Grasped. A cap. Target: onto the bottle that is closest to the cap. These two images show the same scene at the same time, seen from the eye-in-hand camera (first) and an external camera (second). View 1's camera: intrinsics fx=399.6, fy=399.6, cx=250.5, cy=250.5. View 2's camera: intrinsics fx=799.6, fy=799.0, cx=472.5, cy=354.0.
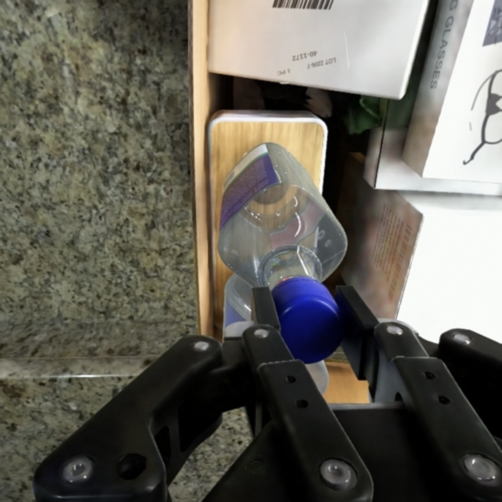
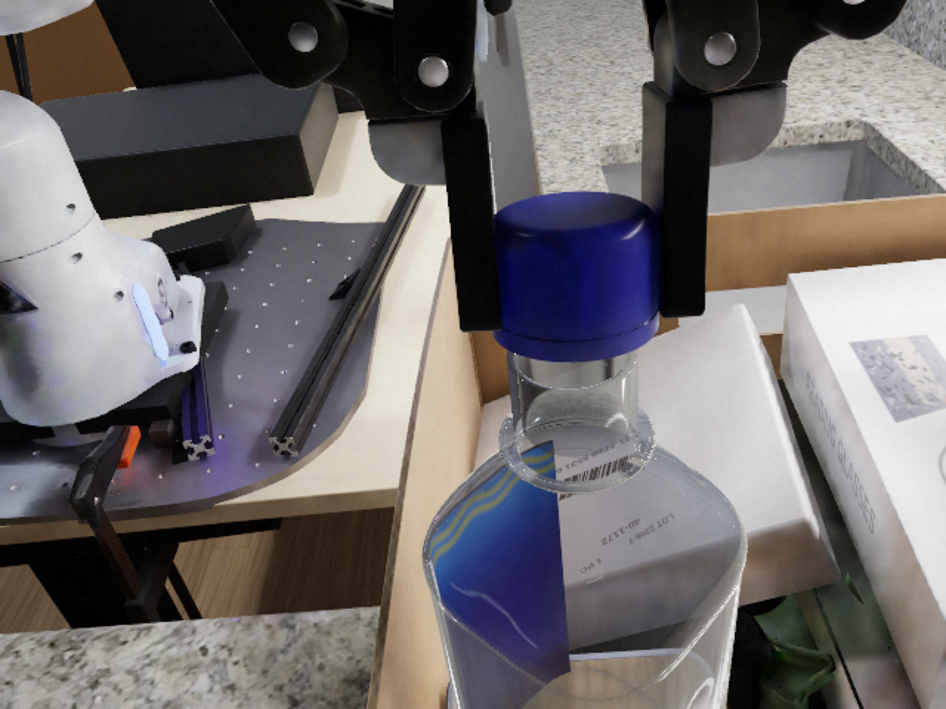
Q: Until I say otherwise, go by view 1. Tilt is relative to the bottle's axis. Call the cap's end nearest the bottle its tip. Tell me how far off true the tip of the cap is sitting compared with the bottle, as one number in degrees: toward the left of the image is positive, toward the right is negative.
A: 4°

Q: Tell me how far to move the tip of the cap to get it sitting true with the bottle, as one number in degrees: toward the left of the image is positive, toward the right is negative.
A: -4°

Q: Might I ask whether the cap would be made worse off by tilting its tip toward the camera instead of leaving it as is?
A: No

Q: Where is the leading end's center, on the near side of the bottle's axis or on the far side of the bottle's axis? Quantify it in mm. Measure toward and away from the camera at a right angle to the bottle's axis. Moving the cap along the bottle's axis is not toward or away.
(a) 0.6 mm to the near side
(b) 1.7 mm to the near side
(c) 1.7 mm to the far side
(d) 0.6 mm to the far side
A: c

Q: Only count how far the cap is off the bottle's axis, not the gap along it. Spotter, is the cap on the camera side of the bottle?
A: No
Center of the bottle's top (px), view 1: x=295, y=297
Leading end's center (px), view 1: x=298, y=309
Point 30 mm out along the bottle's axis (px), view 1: x=305, y=339
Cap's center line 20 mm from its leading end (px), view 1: x=307, y=331
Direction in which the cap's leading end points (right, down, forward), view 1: [-0.06, -0.29, 0.96]
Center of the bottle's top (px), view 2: x=571, y=353
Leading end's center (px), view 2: x=574, y=326
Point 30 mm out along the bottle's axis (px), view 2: x=564, y=211
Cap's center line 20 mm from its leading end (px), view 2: x=570, y=221
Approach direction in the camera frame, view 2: [0.11, 0.81, 0.57]
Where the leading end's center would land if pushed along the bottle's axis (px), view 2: x=575, y=358
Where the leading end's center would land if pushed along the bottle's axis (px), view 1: x=296, y=300
